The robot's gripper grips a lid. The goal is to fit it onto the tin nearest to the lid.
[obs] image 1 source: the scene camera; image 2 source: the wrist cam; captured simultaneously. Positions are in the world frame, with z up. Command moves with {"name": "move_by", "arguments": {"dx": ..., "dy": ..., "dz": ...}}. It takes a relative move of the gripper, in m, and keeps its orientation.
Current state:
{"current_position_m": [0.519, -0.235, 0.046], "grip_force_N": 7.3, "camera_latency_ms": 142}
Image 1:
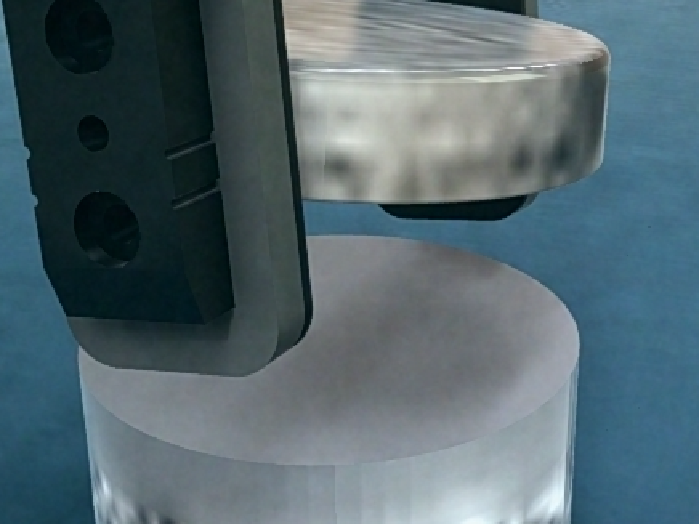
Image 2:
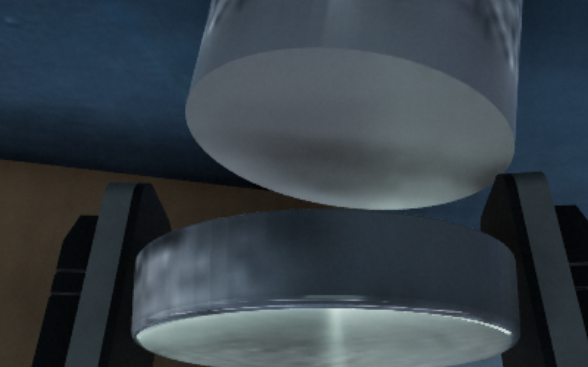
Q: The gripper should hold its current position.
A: {"name": "move_by", "arguments": {"dx": 0.000, "dy": 0.000, "dz": 0.000}}
